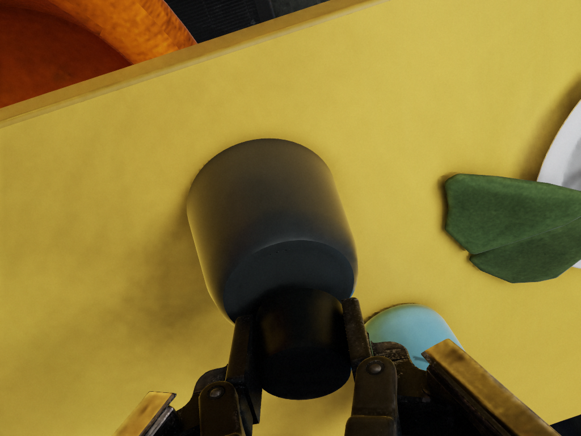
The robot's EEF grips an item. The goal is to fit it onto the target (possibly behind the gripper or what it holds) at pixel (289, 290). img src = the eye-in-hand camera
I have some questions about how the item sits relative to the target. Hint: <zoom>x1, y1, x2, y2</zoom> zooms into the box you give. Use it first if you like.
<zoom>120, 146, 410, 436</zoom>
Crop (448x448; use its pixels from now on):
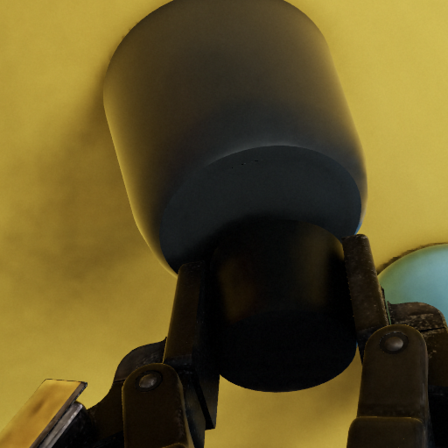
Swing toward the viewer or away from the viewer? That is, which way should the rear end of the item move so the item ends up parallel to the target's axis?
toward
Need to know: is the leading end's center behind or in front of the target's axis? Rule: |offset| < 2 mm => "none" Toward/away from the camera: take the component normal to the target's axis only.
behind
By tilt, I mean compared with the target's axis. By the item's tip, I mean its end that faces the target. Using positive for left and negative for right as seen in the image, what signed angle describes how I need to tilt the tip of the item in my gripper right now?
9°
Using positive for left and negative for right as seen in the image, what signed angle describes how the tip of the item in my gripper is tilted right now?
-9°
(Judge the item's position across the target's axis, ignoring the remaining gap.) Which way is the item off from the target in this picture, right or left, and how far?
Right, 1.1 mm
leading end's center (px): [278, 265]
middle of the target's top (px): [261, 223]
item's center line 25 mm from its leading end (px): [285, 347]
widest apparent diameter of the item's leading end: 136 px
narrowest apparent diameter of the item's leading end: 87 px
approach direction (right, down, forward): [-0.20, -0.55, 0.81]
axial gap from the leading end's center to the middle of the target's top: 6.3 mm
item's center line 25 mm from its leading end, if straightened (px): [300, 341]
